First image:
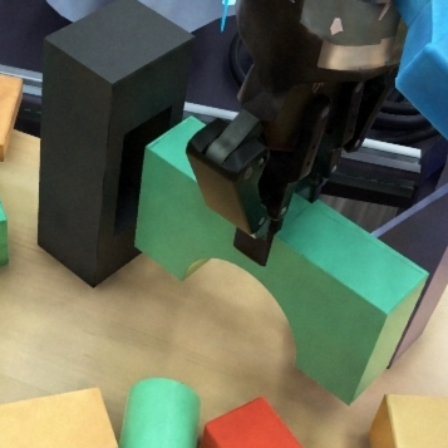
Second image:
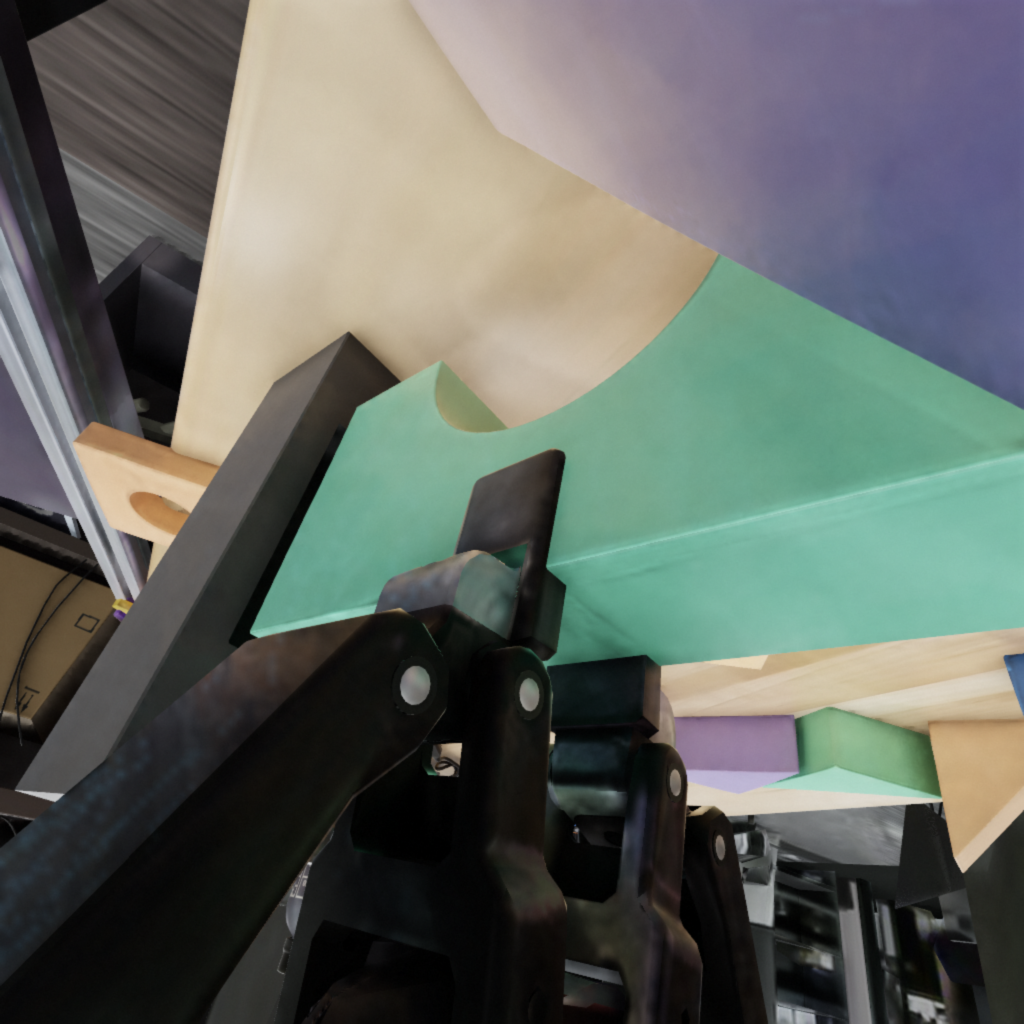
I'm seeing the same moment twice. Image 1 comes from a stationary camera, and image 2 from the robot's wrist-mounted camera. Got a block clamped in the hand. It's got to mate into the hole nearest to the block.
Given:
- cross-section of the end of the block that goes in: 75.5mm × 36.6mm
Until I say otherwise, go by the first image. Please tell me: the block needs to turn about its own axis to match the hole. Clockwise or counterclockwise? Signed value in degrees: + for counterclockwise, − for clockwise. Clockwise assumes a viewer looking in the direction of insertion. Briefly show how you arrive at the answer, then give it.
Across its leading end, its midline runs from (138, 198) to (183, 167)
Matched to the hole, that would run from (138, 197) to (183, 167)
So it's rolled about 1° counterclockwise
=> -1

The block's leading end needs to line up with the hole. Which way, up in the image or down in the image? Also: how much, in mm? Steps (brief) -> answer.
Leading end at (161, 182), hole at (141, 173)
Gap along the axis ≈ 12.1 mm
Pushed straight in, it lands at (144, 170)
Its miss has a component of 3.8 px up in the image
Scale that way ≈ 1.83 px/mm
Offset = 3.8 / 1.83 = 2.1 mm
=> down, 2.1 mm

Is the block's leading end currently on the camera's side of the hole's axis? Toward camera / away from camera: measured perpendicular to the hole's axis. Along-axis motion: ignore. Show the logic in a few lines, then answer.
The first image: leading end at (161, 182), hole at (141, 173)
The second image: leading end at (360, 540), hole at (341, 553)
Let g be the gap along the axis, d the offset away from the first image's camera, and s the offset downward in the first image
s ≈ -2.1 mm
In the first image it looks 11.5 mm out along the axis: 0.89 g + 0.45 d = 11.5
In the second image it looks -1.8 mm across the axis (down is positive): -0.99 d + 0.12 s = -1.8
Solving: g = 12.1 mm, d = 1.6 mm
=> no

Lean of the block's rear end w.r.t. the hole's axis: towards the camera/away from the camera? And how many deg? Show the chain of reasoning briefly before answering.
If it were straight, the block would be seen about 64° from end-on
It's seen about 64° from end-on
Its rear end leans 64 - 64 = 0°
=> 0°
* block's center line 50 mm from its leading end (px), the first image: (231, 231)
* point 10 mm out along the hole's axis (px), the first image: (155, 182)
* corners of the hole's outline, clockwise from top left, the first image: (124, 134), (172, 104), (157, 206), (112, 237)
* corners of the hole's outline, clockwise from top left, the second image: (339, 423), (420, 491), (344, 702), (227, 642)
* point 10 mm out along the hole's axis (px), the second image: (362, 546)
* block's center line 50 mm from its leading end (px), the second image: (493, 495)
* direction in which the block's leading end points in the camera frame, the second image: [-0.78, 0.24, 0.58]
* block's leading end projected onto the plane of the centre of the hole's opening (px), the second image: (334, 549)
